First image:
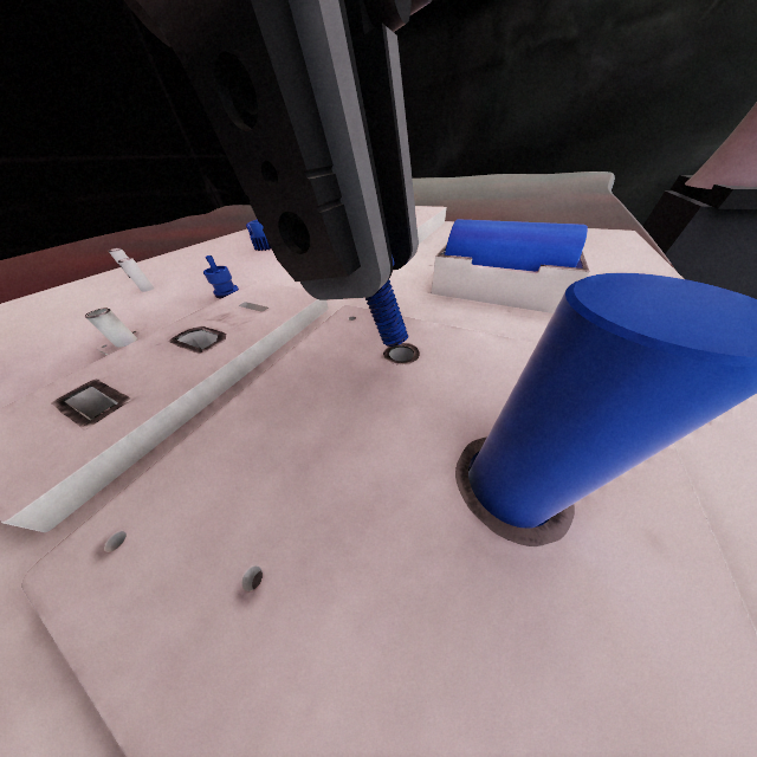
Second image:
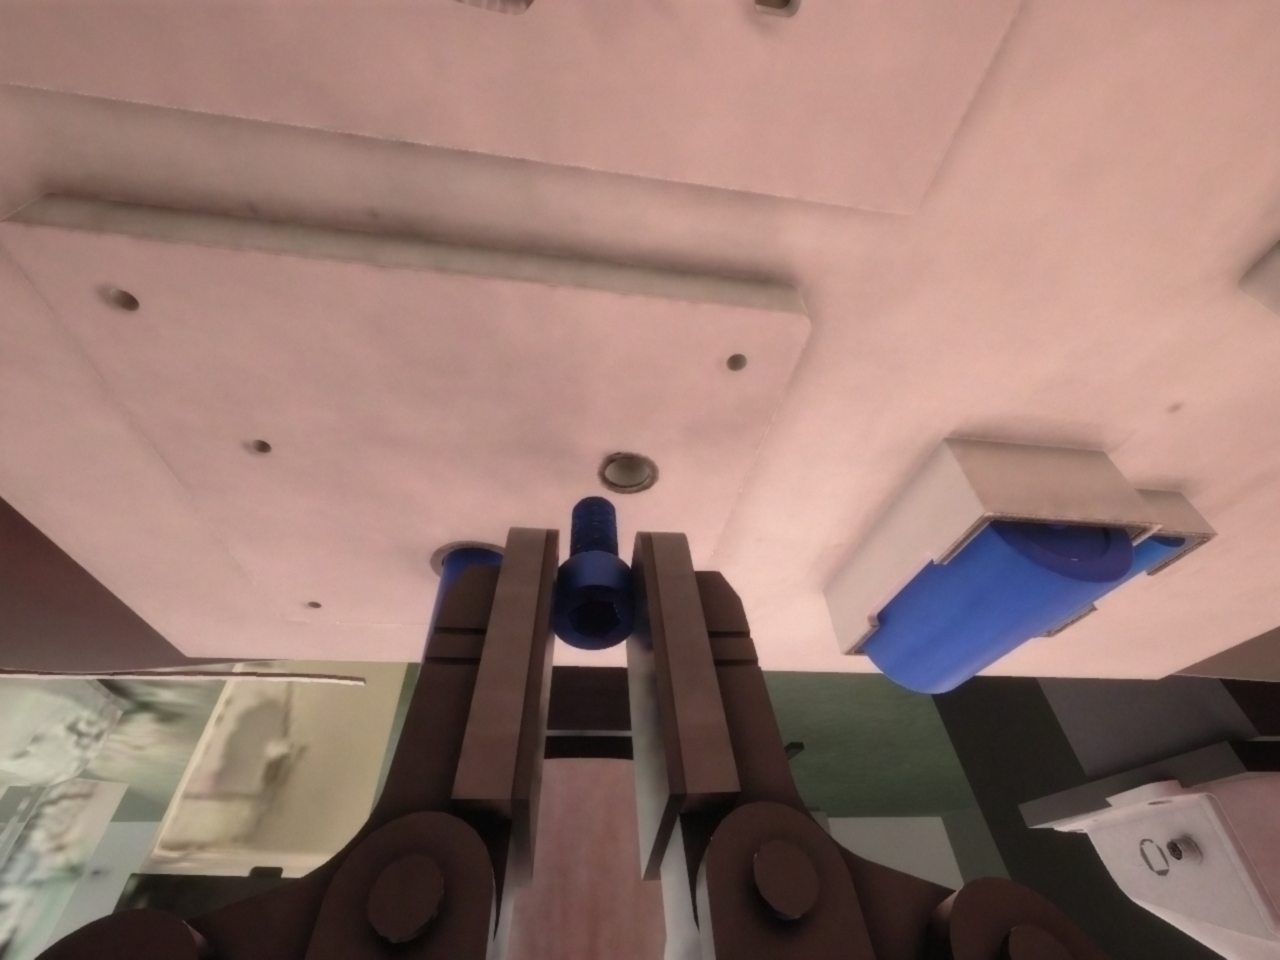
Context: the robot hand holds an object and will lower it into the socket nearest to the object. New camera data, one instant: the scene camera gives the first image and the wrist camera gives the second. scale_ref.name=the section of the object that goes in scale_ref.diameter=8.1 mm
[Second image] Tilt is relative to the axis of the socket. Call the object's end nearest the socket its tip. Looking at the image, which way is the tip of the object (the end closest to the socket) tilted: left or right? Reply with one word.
left
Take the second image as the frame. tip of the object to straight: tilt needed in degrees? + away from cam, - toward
-20°
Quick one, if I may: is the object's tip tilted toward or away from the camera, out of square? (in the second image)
Away
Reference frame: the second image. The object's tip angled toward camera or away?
away
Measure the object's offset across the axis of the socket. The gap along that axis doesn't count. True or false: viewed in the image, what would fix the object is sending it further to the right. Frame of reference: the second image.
True
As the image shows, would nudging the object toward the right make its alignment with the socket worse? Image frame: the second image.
No
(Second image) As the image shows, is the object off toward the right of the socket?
No
